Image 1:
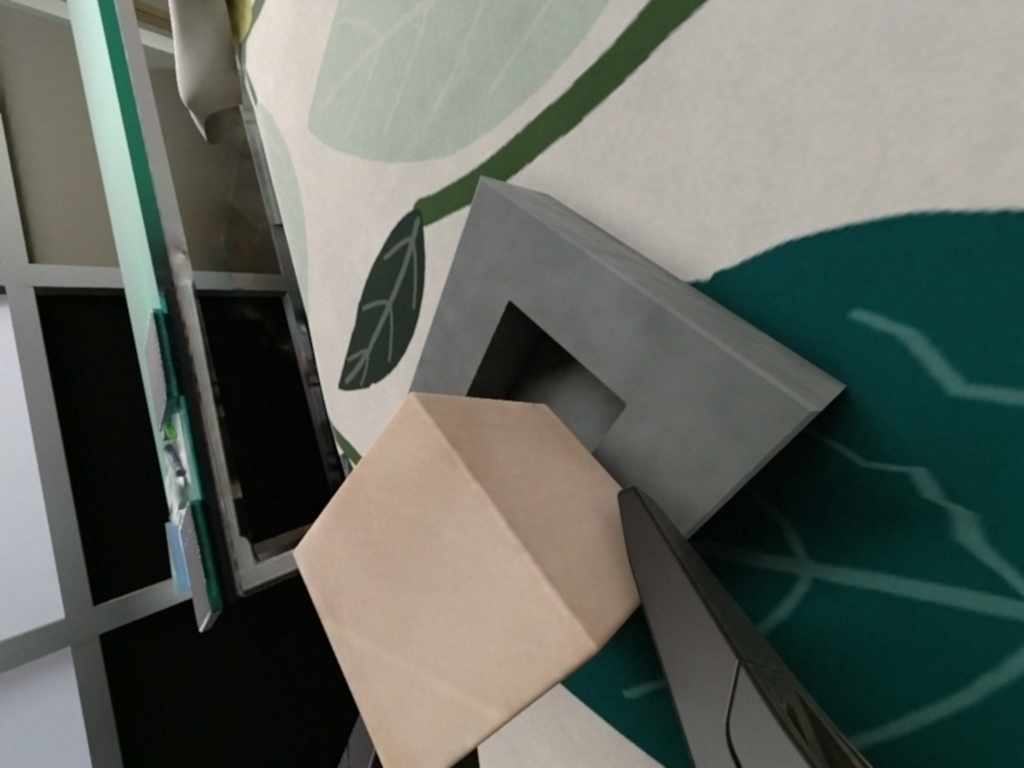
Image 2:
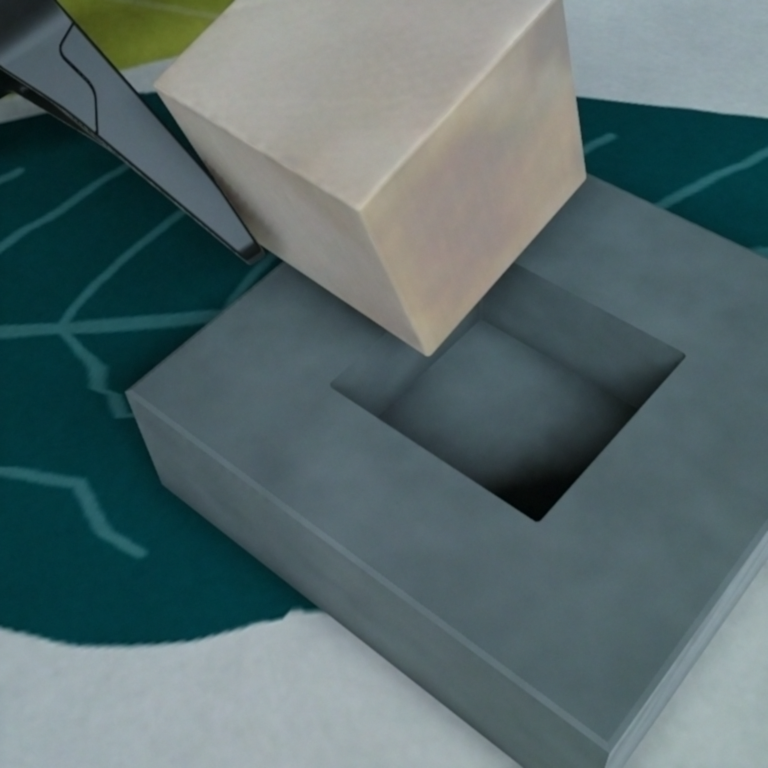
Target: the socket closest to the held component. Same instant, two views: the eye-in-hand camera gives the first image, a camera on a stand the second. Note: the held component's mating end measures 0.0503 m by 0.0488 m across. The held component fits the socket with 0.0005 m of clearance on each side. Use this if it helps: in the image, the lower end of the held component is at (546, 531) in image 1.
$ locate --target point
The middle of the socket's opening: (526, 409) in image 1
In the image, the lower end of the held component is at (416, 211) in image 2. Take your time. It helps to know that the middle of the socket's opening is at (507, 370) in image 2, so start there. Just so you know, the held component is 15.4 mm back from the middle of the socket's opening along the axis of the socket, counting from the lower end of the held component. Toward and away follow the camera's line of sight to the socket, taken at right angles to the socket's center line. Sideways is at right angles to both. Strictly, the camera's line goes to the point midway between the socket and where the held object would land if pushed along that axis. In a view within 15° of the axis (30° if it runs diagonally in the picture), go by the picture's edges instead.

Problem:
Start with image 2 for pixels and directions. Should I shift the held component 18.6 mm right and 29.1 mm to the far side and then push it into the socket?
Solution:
No. That move goes the wrong way. Swing the held component's rear end 10.9 degrees right and 12.6 degrees to the far side, pivoting on its leading end. Turn it 2.9 degrees counterclockwise, as seen from its rear end. Move the held component 18.6 mm right and 29.1 mm to the near side. Then slide it straight in.
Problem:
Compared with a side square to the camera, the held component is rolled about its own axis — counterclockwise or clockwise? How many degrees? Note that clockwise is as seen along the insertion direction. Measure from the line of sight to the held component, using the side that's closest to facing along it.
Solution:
Counterclockwise, 31.8 degrees
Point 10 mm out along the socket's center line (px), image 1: (504, 415)
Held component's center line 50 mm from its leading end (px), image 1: (407, 592)
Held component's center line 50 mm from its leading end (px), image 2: (347, 37)
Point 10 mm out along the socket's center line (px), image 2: (509, 337)
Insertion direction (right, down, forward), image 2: [0.05, 0.62, 0.79]
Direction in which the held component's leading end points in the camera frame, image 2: [0.25, 0.42, 0.87]
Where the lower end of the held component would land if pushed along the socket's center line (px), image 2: (418, 264)
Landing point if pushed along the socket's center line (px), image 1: (579, 511)
